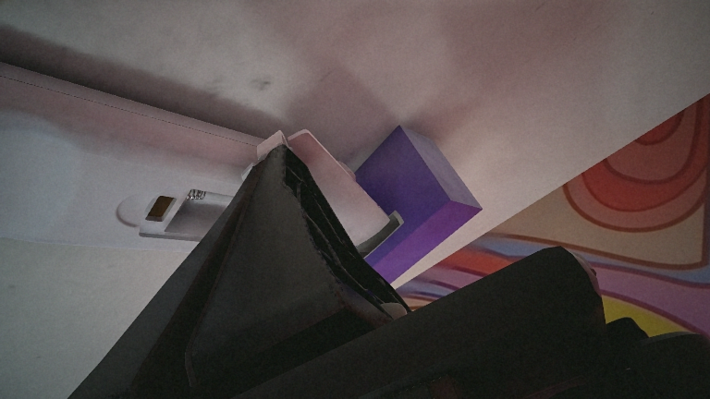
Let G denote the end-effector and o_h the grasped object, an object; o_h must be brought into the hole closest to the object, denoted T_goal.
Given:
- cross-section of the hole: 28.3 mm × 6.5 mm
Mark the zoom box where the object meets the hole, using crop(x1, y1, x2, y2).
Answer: crop(140, 90, 410, 360)
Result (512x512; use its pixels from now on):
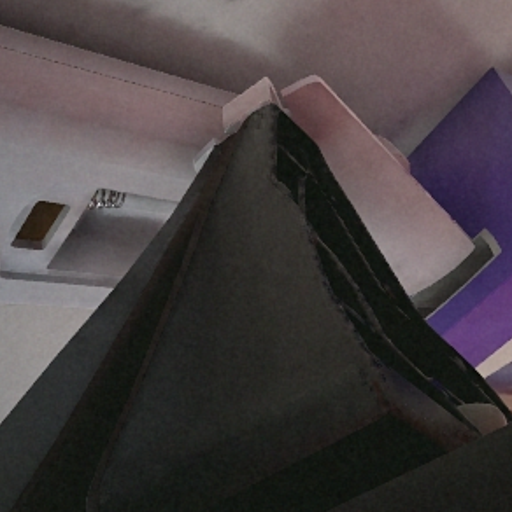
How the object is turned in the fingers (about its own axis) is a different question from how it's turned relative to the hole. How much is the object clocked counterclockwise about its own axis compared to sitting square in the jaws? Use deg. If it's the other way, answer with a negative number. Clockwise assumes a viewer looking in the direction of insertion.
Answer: +3.2
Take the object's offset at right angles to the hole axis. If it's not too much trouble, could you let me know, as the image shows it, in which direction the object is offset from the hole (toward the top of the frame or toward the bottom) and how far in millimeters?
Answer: Toward the top of the frame, 0.6 mm
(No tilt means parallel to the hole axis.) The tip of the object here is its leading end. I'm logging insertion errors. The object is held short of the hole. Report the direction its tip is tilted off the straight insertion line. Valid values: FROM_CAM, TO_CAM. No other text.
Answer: FROM_CAM
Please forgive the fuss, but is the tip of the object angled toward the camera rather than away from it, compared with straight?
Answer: No
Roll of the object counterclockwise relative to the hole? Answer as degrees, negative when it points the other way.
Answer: +0.8
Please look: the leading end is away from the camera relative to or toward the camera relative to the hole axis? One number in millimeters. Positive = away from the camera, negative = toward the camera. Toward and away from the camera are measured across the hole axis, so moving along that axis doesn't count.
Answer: -0.1
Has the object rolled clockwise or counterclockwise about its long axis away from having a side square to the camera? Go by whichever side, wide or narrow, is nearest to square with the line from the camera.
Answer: clockwise
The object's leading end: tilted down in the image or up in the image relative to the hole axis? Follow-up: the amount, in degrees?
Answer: down, 21.0 degrees
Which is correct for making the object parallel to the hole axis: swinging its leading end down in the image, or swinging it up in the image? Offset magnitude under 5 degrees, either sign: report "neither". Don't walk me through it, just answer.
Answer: up
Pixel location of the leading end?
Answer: [431, 279]
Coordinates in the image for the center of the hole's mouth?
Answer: [445, 283]
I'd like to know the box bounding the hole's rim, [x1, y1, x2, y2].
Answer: [401, 233, 495, 331]
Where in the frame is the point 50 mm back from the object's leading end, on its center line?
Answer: [294, 157]
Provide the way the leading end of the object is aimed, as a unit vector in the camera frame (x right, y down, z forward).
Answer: [0.48, 0.48, 0.73]
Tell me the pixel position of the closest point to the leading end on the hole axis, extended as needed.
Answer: [430, 282]
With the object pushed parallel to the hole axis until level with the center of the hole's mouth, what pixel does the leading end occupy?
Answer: [446, 280]
